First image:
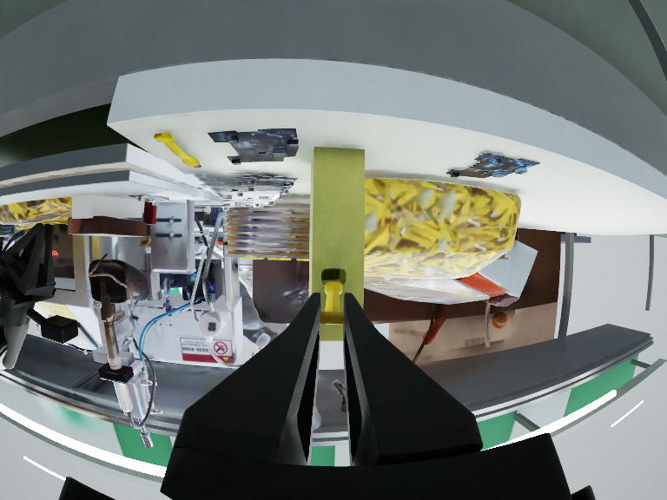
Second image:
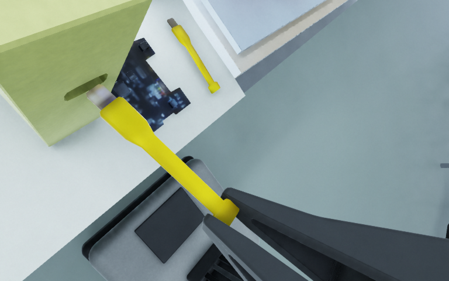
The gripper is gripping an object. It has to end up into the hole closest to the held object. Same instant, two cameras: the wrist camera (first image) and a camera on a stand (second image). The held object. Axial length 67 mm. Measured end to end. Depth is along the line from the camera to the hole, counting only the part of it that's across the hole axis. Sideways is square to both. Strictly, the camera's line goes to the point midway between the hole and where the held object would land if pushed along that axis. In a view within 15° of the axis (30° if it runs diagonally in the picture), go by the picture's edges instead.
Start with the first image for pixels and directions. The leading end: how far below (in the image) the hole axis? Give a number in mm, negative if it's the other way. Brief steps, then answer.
Leading end at (333, 282), hole at (333, 277)
Gap along the axis ≈ 2.1 mm
Pushed straight in, it lands at (333, 282)
Its miss has a component of 5.5 px down in the image
Scale that way ≈ 1.61 px/mm
Offset = 5.5 / 1.61 = 3.4 mm
Answer: 3.4
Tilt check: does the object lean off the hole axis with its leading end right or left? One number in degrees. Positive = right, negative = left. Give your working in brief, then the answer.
Leading end at (333, 282)
50 mm back along its center line: (332, 307)
If it were straight, that would be at (347, 296)
The difference has a component of 14.4 px left
At about 2.25 px/mm, that's 14.4 / 2.25 = 6.4 mm
Its rear end leans asin(6.4 / 50) = 7° that way, so its leading end points right
Answer: 7
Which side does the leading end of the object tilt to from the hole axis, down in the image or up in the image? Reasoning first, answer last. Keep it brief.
Leading end at (333, 282)
50 mm back along its center line: (332, 307)
If it were straight, that would be at (347, 296)
The difference has a component of 10.5 px down in the image
At about 2.22 px/mm, that's 10.5 / 2.22 = 4.7 mm
Its rear end leans asin(4.7 / 50) = 5° that way, so its leading end points up in the image
Answer: Up
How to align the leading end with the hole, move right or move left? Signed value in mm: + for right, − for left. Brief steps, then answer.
Leading end at (333, 282), hole at (333, 277)
Gap along the axis ≈ 2.1 mm
Pushed straight in, it lands at (333, 282)
Its miss has a component of 0.6 px left
Scale that way ≈ 1.61 px/mm
Offset = 0.6 / 1.61 = 0.4 mm
Answer: 0.4
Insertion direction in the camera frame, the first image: [-0.12, -0.01, 0.99]
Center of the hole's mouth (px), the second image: (86, 87)
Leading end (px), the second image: (92, 89)
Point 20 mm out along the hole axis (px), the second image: (125, 135)
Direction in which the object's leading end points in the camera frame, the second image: [-0.68, -0.70, -0.21]
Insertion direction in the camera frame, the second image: [-0.55, -0.80, -0.23]
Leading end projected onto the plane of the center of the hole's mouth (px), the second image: (88, 83)
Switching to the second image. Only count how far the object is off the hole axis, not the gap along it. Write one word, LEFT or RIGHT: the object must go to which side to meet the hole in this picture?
LEFT
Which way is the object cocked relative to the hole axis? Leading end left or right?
Left
